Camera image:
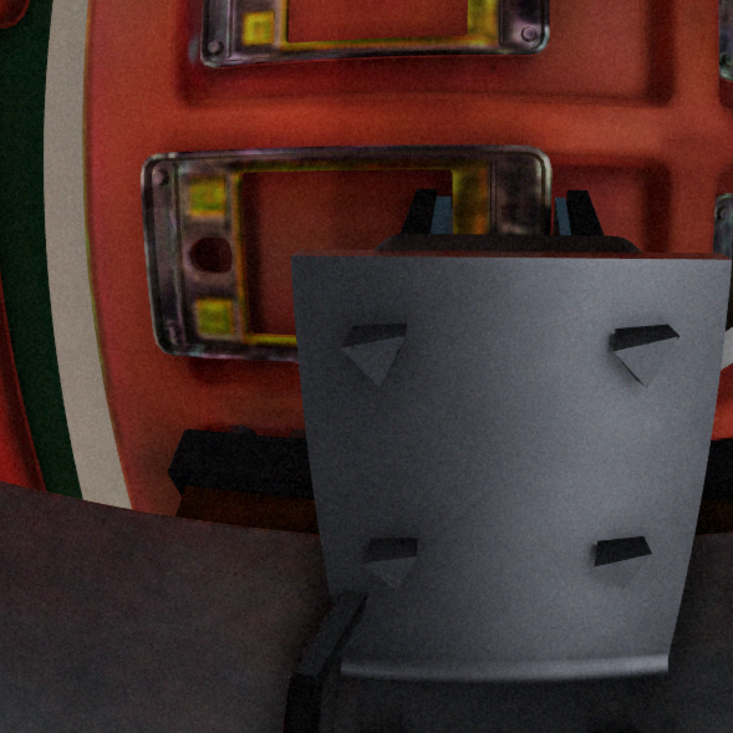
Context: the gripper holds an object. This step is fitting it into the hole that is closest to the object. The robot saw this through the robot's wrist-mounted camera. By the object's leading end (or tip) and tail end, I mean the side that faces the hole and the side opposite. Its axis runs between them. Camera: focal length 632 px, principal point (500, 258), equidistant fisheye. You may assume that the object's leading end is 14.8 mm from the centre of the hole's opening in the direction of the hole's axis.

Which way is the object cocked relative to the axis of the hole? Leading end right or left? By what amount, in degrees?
0°

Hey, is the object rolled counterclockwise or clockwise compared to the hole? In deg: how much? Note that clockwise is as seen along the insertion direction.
0°

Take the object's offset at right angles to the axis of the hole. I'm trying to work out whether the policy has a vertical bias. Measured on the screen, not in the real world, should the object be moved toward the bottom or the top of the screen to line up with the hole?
Bottom

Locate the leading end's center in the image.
(335, 255)

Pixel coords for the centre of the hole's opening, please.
(412, 280)

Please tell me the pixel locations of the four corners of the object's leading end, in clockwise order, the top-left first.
(148, 153), (550, 145), (545, 361), (163, 349)

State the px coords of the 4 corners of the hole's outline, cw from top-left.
(175, 154), (671, 152), (655, 401), (195, 390)

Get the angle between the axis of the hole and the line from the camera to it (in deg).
14°

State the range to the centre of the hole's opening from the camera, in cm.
15.7 cm

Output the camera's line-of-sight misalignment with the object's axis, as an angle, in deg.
18°

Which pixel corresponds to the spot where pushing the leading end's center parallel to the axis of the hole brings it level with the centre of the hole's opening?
(350, 244)

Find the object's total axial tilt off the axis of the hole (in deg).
0°
